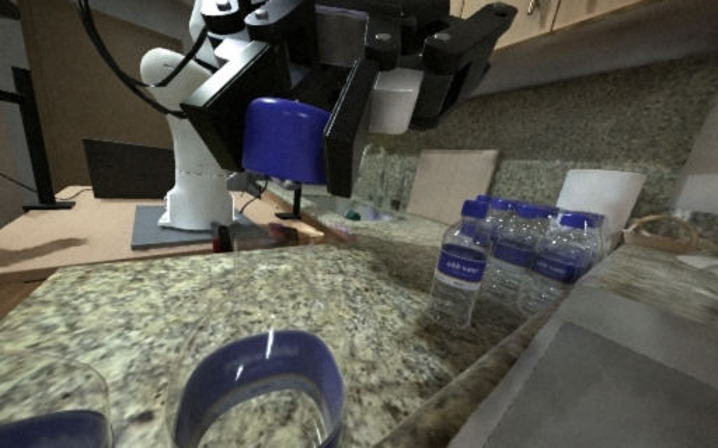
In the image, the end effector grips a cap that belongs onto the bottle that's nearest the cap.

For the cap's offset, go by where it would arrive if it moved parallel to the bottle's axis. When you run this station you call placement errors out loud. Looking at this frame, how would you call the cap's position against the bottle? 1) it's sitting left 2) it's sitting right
2

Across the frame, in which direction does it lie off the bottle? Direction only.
right

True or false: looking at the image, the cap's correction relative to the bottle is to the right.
False

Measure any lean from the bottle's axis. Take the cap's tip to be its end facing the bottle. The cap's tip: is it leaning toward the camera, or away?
away

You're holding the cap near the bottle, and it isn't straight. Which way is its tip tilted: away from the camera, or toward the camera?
away

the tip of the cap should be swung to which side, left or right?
right

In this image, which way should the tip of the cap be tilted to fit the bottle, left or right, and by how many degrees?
Right, 3 degrees

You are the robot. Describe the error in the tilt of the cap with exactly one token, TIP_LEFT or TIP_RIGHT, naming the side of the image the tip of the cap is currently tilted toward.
TIP_LEFT
